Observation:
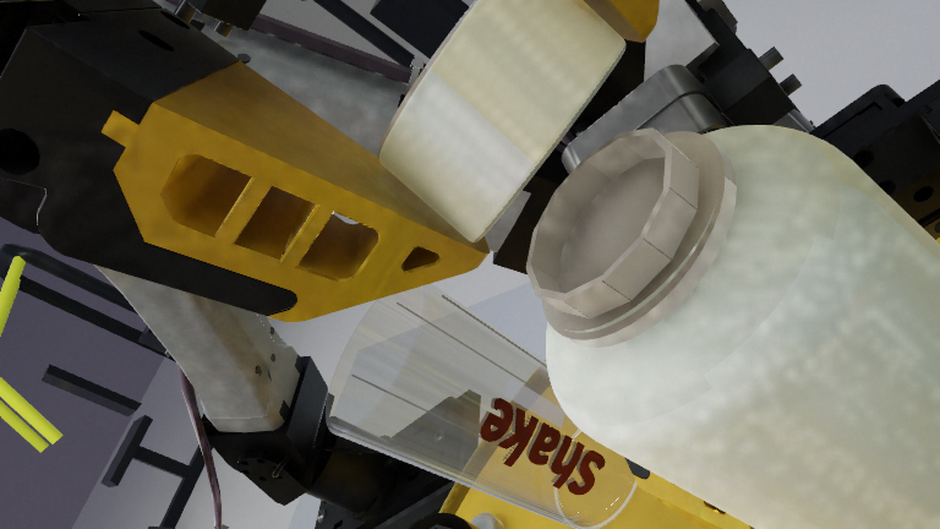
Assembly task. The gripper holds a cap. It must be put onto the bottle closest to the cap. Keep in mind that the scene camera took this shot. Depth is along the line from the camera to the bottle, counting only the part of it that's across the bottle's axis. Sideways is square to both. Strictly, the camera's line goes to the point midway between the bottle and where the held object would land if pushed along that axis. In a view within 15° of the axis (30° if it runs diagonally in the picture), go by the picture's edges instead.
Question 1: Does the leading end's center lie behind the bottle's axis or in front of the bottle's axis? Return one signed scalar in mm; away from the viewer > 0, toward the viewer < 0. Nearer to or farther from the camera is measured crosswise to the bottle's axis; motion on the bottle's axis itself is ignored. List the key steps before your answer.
Leading end at (550, 149), bottle at (592, 213)
Gap along the axis ≈ 12.0 mm
Pushed straight on, it lands at (597, 184)
Its miss has a component of 13.4 px away from the viewer
Scale that way ≈ 2.61 px/mm
Offset = 13.4 / 2.61 = 5.1 mm
Answer: 5.1
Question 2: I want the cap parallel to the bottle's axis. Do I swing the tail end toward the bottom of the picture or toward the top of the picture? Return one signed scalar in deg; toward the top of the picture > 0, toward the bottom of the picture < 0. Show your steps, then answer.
Leading end at (550, 149)
20 mm back along its center line: (462, 79)
If it were straight, that would be at (462, 83)
The difference has a component of 3.9 px toward the top of the picture
At about 5.9 px/mm, that's 3.9 / 5.9 = 0.7 mm
Its tail end leans asin(0.7 / 20) = 2° that way, so its leading end points toward the bottom of the picture
Answer: -2
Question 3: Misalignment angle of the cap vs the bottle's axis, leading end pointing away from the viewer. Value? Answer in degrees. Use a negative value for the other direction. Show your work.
If it were straight, the cap would be seen about 67° from end-on
It's seen about 88° from end-on
Its tail end leans 88 - 67 = 21° away from the viewer, so its leading end points toward the viewer
Answer: -21
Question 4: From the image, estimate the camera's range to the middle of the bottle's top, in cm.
13.0 cm
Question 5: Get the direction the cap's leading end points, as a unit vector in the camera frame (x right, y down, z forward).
[0.79, 0.61, 0.05]
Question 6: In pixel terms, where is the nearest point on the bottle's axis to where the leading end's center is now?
(543, 177)
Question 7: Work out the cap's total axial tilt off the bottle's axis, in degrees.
21 degrees
